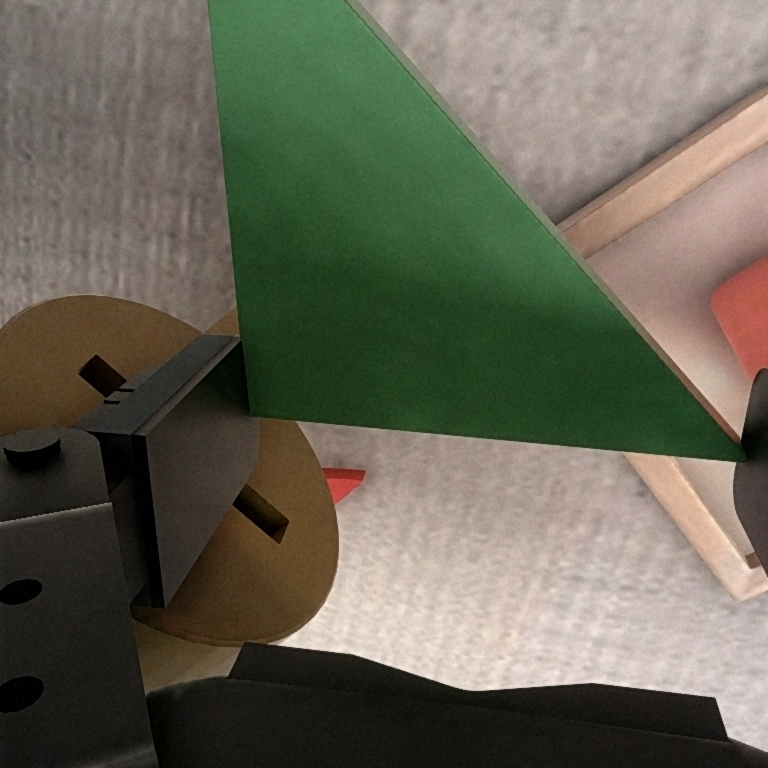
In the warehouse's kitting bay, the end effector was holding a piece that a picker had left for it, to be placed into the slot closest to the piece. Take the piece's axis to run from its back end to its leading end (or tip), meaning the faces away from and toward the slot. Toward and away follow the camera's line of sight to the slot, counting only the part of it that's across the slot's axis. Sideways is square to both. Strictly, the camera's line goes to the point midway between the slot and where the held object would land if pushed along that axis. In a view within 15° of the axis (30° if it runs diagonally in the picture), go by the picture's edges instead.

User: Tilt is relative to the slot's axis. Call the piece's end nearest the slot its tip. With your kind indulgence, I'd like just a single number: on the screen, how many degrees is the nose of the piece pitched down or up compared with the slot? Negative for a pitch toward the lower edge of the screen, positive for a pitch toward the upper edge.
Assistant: +2°

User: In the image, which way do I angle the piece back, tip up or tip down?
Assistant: Tip down

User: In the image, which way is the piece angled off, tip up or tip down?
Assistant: Tip up

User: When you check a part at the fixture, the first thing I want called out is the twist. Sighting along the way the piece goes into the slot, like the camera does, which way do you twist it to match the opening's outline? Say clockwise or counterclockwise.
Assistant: clockwise

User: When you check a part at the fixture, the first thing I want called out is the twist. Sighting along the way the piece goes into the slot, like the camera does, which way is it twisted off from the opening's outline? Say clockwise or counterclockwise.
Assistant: counterclockwise

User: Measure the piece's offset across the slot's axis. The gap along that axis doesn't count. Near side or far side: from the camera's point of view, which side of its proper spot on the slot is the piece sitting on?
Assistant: Near side

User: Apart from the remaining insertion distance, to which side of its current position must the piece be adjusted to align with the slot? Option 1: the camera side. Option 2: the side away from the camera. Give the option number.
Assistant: 2

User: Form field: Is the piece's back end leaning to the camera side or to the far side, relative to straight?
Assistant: The back end leans 4° to the camera side.

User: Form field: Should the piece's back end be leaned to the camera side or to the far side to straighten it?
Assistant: The back end should be leaned 4° to the far side.

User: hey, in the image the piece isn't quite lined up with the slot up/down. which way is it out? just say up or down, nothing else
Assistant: down

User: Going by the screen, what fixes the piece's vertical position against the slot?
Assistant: Bring it higher

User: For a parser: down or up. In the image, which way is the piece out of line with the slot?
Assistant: down
